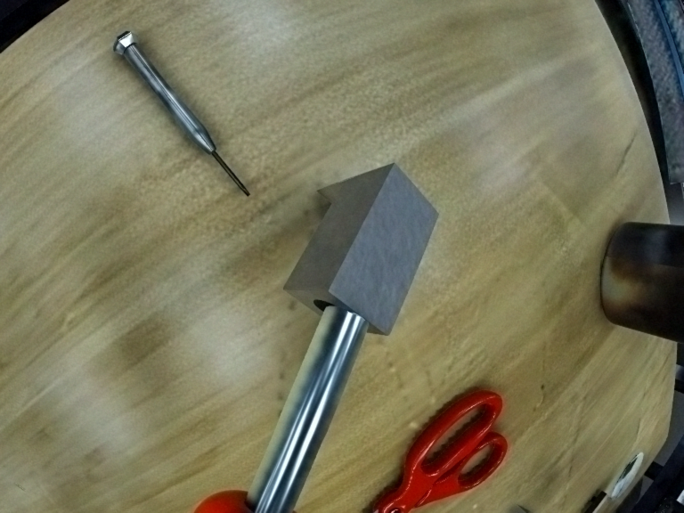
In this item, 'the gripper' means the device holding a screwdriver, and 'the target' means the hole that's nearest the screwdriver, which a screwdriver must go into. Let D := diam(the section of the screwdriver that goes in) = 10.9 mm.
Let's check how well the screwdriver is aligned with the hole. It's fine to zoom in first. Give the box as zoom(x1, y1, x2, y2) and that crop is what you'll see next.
zoom(190, 250, 420, 480)
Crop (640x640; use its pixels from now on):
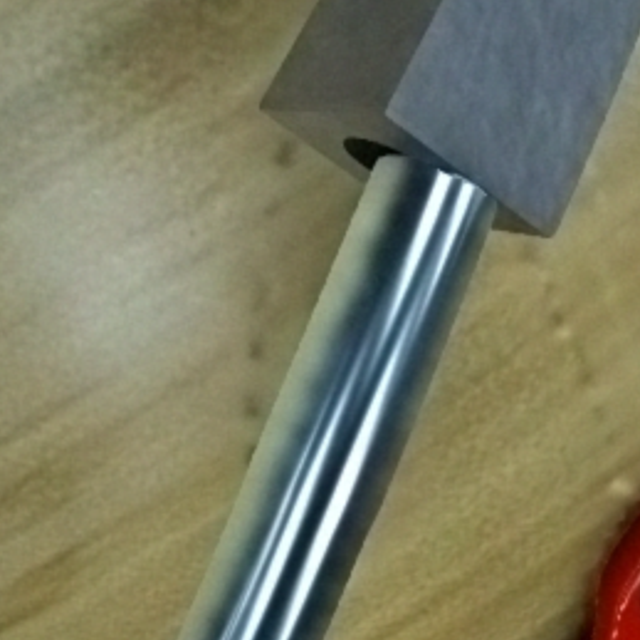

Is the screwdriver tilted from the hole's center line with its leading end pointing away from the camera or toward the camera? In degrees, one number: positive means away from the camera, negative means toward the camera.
-1

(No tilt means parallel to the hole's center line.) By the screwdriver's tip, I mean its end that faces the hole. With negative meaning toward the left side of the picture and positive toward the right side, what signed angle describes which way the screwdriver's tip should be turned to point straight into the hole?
+4°

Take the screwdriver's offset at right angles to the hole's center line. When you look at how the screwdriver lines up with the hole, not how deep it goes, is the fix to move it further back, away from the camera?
Yes

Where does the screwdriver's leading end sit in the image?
(438, 180)

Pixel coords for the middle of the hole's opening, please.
(400, 170)

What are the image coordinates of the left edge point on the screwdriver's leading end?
(378, 155)

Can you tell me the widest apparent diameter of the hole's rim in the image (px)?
129 px

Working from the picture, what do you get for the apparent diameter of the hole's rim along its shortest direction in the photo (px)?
32 px

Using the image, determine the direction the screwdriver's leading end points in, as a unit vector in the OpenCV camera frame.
[0.37, -0.85, 0.38]

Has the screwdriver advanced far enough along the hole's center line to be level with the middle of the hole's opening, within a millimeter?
yes

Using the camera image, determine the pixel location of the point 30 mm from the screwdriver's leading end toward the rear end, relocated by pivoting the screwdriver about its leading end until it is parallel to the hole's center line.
(274, 509)

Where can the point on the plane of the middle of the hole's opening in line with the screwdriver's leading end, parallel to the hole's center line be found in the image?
(443, 171)

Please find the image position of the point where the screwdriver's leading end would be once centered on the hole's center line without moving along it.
(396, 179)
